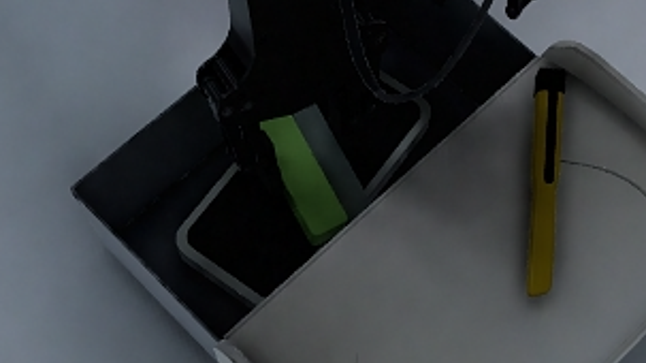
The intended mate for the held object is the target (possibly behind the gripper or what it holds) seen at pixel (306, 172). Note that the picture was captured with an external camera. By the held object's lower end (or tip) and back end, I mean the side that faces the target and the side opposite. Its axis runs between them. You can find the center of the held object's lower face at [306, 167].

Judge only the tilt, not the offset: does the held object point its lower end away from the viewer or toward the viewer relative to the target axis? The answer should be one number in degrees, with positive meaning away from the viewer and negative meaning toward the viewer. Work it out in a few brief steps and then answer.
Lower end at [306, 167]
10 mm back along its center line: [307, 158]
If it were straight, that would be at [306, 156]
The difference has a component of 1.5 px toward the viewer
At about 1.64 px/mm, that's 1.5 / 1.64 = 0.9 mm
Its back end leans asin(0.9 / 10) = 5° that way, so its lower end points away from the viewer
=> 5
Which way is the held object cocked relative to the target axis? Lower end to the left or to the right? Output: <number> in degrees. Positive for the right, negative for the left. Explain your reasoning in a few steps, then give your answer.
Lower end at [306, 167]
10 mm back along its center line: [307, 158]
If it were straight, that would be at [306, 156]
The difference has a component of 0.8 px to the right
At about 1.81 px/mm, that's 0.8 / 1.81 = 0.4 mm
Its back end leans asin(0.4 / 10) = 2° that way, so its lower end points to the left
=> -2
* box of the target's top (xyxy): [165, 39, 440, 318]
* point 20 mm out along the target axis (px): [306, 152]
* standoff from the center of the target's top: 7.4 mm
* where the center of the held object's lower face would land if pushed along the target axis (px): [306, 174]
